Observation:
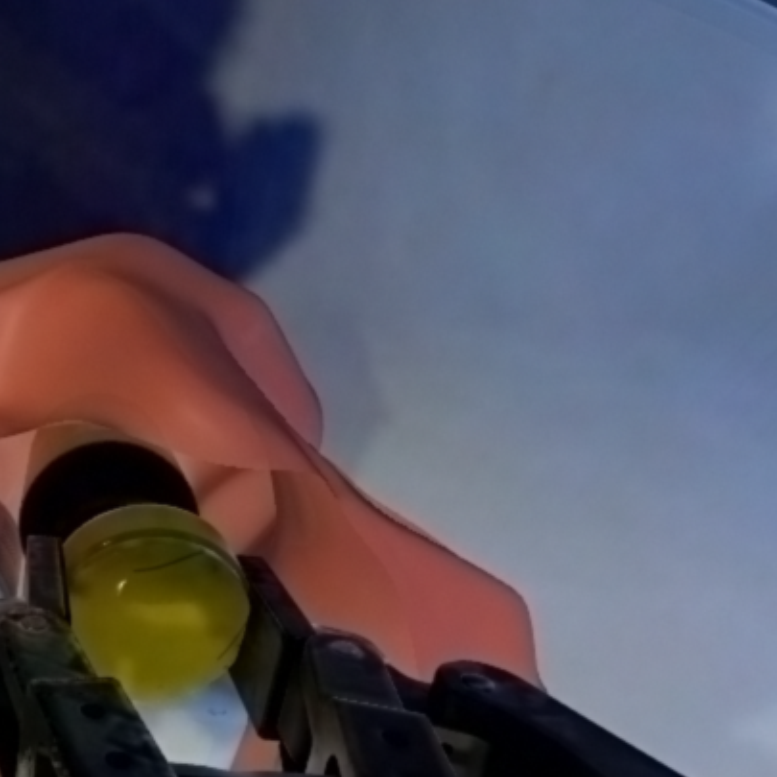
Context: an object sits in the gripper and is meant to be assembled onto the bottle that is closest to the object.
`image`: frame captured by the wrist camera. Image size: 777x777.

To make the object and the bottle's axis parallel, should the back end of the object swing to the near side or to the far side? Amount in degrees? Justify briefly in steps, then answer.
Leading end at [142, 586]
10 mm back along its center line: [148, 614]
If it were straight, that would be at [146, 606]
The difference has a component of 8.2 px to the far side
At about 4.5 px/mm, that's 8.2 / 4.5 = 1.8 mm
Its back end leans asin(1.8 / 10) = 10° that way, so its leading end points to the near side
Final answer: near side, 10°
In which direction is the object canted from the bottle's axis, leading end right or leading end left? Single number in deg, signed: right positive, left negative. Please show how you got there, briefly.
Leading end at [142, 586]
10 mm back along its center line: [148, 614]
If it were straight, that would be at [146, 606]
The difference has a component of 0.0 px left
At about 5.02 px/mm, that's 0.0 / 5.02 = 0.0 mm
Its back end leans asin(0.0 / 10) = 0° that way
Final answer: 0
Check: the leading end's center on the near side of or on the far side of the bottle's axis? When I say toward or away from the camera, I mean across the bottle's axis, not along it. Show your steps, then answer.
Leading end at [142, 586], bottle at [114, 566]
Gap along the axis ≈ 22.8 mm
Pushed straight on, it lands at [133, 547]
Its miss has a component of 15.0 px to the near side
Scale that way ≈ 3.83 px/mm
Offset = 15.0 / 3.83 = 3.9 mm
Final answer: near side
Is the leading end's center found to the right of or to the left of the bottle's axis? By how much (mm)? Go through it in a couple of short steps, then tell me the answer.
Leading end at [142, 586], bottle at [114, 566]
Gap along the axis ≈ 22.8 mm
Pushed straight on, it lands at [133, 547]
Its miss has a component of 22.4 px right
Scale that way ≈ 4.16 px/mm
Offset = 22.4 / 4.16 = 5.4 mm
Final answer: right, 5.4 mm
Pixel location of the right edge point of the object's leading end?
[237, 569]
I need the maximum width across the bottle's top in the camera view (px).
131 px
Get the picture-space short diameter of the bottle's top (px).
119 px
